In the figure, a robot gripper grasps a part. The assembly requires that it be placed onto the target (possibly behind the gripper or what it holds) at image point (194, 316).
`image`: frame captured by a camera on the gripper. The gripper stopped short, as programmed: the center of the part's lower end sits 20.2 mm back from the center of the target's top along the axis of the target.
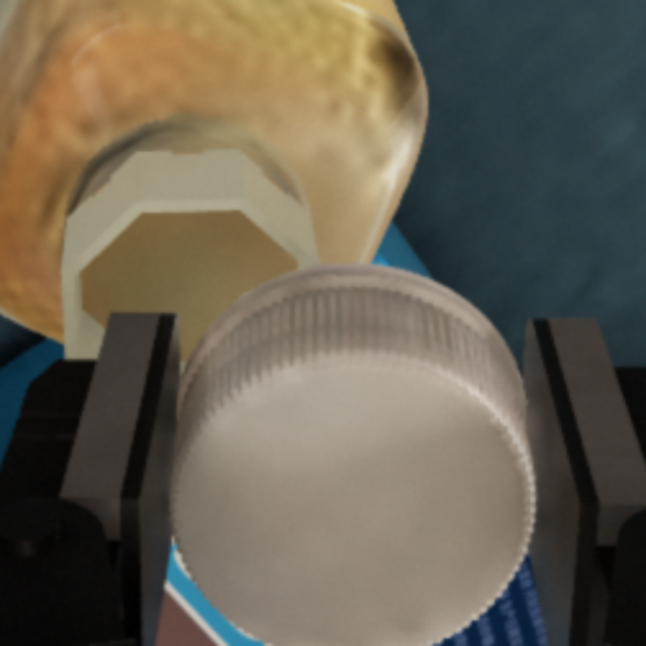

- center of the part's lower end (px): x=350, y=420
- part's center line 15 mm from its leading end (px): x=353, y=499
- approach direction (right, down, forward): [-0.12, -0.37, 0.92]
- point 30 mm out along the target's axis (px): x=203, y=459
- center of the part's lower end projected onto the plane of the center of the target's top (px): x=330, y=329
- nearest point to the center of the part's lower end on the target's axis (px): x=199, y=407
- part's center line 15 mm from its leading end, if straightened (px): x=367, y=501
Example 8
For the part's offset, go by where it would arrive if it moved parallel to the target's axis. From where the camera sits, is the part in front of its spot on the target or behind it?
behind
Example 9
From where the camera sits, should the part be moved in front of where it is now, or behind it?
in front
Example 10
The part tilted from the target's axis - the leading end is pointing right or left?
right
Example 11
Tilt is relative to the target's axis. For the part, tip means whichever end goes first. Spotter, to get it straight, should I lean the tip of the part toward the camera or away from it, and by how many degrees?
Toward the camera, 2°
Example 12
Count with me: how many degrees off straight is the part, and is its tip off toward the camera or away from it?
2 degrees, away from the camera.
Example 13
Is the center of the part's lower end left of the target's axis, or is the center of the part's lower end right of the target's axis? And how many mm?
right, 15.3 mm
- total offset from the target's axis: 15.9 mm
